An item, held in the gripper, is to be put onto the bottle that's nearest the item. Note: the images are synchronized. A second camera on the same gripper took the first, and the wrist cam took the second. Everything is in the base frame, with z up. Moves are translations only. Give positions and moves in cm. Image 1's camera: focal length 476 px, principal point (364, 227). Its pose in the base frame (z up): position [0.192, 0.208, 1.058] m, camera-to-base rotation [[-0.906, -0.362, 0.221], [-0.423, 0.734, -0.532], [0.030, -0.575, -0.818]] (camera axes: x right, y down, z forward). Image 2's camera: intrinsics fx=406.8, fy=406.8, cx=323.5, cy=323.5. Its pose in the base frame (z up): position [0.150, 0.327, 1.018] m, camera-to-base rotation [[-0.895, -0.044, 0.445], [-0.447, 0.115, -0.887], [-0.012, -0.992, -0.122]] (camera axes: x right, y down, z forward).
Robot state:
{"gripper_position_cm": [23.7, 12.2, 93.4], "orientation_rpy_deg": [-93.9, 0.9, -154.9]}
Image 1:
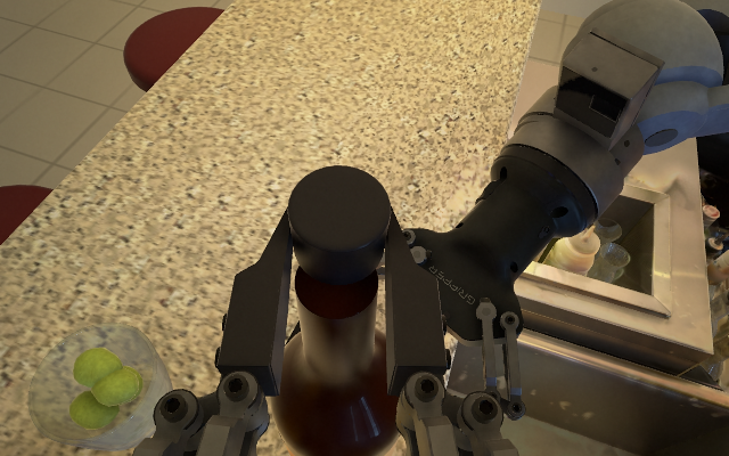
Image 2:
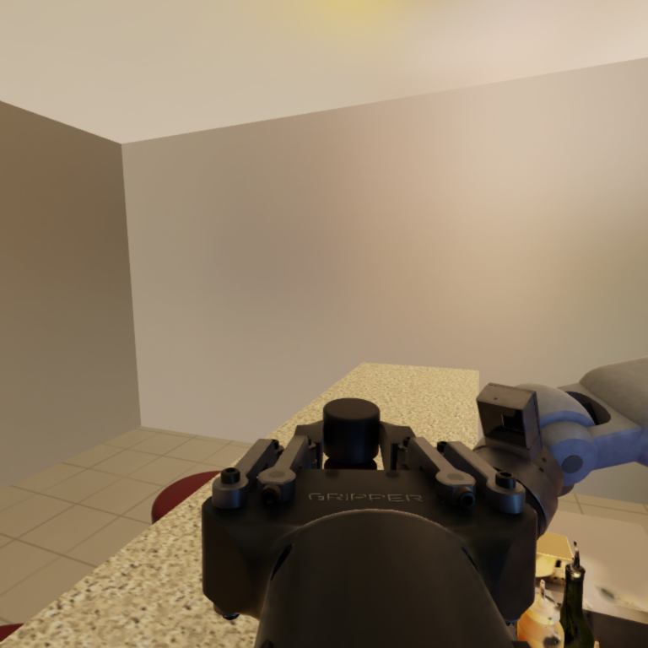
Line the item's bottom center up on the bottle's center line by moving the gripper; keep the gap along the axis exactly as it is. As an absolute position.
[23.2, 13.3, 93.4]

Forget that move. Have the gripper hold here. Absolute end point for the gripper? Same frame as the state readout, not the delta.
[23.7, 12.2, 93.4]
